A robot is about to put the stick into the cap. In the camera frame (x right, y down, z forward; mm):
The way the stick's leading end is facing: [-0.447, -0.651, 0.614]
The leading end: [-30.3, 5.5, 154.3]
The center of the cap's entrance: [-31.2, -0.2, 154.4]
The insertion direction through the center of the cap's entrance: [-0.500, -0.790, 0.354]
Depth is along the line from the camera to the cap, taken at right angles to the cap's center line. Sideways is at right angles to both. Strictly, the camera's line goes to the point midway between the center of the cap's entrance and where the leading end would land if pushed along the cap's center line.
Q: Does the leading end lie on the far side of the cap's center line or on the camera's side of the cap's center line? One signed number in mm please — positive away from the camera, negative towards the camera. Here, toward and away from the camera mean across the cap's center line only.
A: 2
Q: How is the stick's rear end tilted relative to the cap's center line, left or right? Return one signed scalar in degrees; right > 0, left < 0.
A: -2
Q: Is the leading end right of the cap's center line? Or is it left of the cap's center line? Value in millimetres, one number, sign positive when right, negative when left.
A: -2
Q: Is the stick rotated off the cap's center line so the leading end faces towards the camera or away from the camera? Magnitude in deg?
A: 17 degrees away
